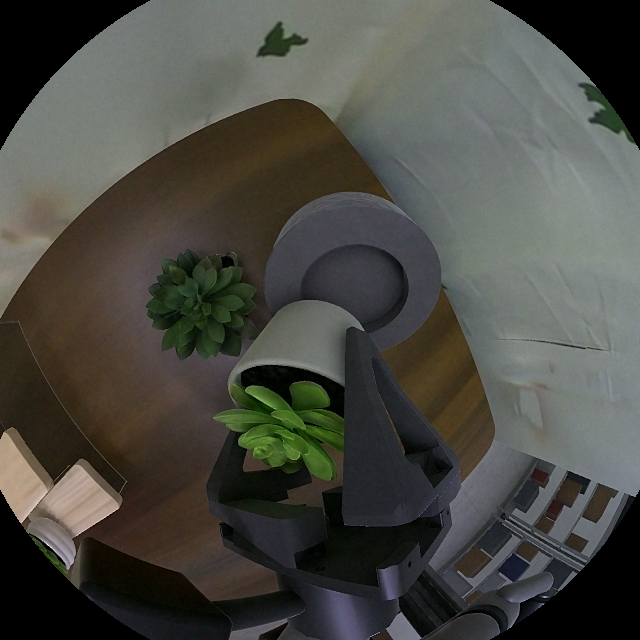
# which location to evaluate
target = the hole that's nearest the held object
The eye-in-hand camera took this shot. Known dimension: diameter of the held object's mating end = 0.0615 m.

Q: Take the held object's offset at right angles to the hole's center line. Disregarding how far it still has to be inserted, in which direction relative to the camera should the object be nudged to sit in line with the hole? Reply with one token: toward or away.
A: toward
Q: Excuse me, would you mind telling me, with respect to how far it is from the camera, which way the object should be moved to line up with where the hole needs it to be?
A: Nearer the camera
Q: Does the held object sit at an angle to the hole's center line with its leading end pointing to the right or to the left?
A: right
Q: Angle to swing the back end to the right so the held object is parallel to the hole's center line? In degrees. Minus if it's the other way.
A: 10
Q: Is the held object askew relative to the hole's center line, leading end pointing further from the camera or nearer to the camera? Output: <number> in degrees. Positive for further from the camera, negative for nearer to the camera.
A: 3
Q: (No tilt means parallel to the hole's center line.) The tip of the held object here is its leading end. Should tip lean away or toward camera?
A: toward
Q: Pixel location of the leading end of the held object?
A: [317, 339]
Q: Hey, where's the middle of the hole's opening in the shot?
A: [355, 295]
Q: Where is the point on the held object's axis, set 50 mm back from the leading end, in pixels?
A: [296, 410]
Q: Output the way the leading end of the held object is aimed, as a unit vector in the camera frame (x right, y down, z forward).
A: [0.19, -0.61, 0.77]
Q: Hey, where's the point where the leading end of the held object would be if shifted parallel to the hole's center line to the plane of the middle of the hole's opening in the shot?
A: [318, 331]
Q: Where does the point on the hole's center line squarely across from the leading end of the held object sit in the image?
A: [356, 303]
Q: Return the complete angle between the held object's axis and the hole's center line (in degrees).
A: 11 degrees
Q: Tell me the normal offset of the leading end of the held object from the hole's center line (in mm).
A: 34 mm
